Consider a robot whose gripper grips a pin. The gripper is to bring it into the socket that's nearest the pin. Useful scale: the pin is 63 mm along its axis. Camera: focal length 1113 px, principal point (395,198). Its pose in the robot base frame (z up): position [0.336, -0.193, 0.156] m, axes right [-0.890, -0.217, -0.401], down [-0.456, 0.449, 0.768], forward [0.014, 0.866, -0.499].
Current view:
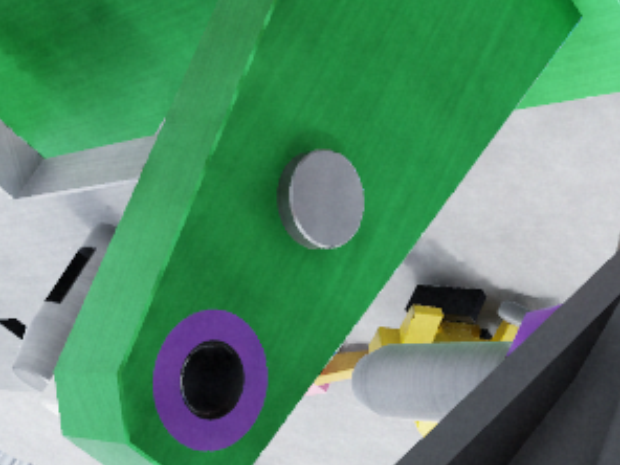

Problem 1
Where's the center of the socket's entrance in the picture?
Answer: (212,380)
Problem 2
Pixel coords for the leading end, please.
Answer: (371,381)
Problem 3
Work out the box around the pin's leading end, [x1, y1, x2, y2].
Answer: [347, 350, 395, 411]
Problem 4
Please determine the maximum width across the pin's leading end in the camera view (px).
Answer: 61
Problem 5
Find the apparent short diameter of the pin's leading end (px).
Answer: 49
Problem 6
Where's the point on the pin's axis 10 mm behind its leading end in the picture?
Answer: (428,382)
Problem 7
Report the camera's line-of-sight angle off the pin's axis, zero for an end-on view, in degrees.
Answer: 35.5
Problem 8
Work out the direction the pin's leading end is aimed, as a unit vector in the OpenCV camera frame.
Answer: [-0.60, 0.12, 0.79]
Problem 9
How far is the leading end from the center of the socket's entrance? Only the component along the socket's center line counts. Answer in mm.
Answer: 29.0 mm
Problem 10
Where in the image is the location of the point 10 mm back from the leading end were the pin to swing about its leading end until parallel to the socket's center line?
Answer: (438,382)
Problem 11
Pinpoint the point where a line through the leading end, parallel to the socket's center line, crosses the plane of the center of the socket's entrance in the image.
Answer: (215,377)
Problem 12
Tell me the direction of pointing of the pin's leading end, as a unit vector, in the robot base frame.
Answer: [0.49, 0.87, -0.06]
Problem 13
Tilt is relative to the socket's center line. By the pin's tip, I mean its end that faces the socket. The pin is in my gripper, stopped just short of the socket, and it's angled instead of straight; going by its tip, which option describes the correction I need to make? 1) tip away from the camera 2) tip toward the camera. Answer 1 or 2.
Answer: 2
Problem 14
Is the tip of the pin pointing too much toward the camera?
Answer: No
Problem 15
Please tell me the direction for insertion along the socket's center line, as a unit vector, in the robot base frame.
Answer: [0.59, 0.80, 0.01]
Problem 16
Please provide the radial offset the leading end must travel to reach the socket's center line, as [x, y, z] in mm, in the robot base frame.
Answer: [0.2, -0.2, 0.5]
